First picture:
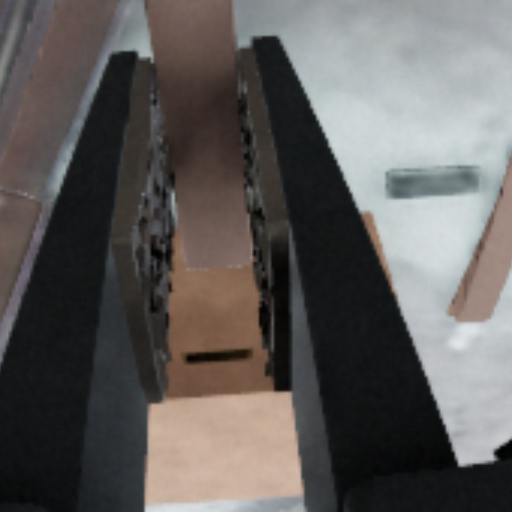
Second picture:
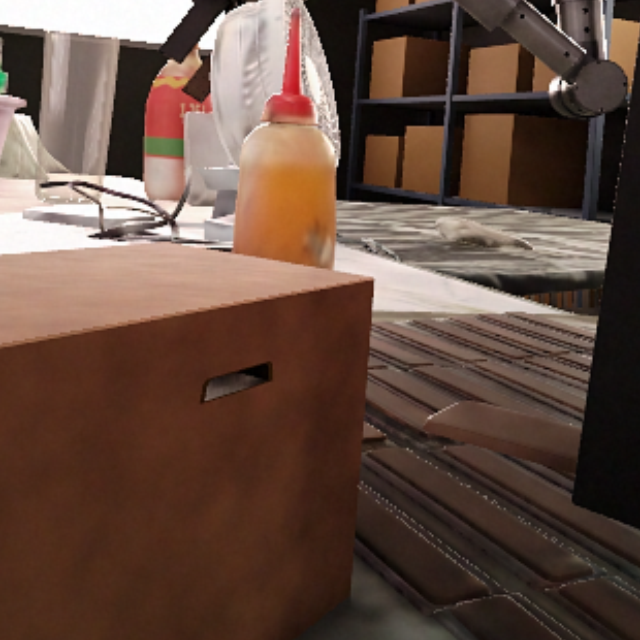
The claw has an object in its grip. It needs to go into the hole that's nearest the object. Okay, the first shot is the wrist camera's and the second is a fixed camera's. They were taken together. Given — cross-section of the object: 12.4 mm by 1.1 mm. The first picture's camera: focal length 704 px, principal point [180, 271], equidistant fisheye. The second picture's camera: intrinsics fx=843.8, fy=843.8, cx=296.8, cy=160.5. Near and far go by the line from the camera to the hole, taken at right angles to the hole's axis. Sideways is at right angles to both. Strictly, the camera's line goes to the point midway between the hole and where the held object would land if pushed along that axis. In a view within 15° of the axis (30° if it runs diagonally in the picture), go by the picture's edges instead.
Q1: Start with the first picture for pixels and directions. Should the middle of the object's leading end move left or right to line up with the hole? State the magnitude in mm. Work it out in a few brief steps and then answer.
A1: Leading end at [218, 268], hole at [217, 356]
Gap along the axis ≈ 30.3 mm
Pushed straight in, it lands at [229, 369]
Its miss has a component of 10.6 px right
Scale that way ≈ 4.62 px/mm
Offset = 10.6 / 4.62 = 2.3 mm
=> 2.3 mm left
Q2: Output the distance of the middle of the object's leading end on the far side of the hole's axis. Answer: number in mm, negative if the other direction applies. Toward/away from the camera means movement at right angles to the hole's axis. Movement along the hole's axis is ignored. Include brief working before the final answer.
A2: The first picture: leading end at [218, 268], hole at [217, 356]
The second picture: leading end at [440, 411], hole at [239, 380]
Let g be the gap along the axis, d the offset away from the first picture's camera, and s the offset to the right in the first picture
s ≈ 2.3 mm
In the first picture it looks 15.9 mm out along the axis: 0.62 g + 0.78 d - 0.01 s = 15.9
In the second picture it looks -2.7 mm across the axis (down is positive): 0.92 d + 0.38 s = -2.7
Solving: g = 30.6 mm, d = -3.9 mm
=> -3.9
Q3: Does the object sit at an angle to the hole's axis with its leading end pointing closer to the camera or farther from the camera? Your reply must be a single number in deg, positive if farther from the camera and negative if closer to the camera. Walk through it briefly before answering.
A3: If it were straight, the object would be seen about 45° from end-on
It's seen about 46° from end-on
Its rear end leans 46 - 45 = 1° farther from the camera, so its leading end points closer to the camera
=> -1
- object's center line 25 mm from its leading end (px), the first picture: [206, 157]
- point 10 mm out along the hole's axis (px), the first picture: [213, 326]
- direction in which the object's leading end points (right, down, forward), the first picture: [0.11, 0.71, 0.69]
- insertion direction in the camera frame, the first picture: [0.12, 0.71, 0.70]
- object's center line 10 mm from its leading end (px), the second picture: [527, 434]
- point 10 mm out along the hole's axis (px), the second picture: [300, 397]
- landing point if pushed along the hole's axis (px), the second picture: [229, 356]
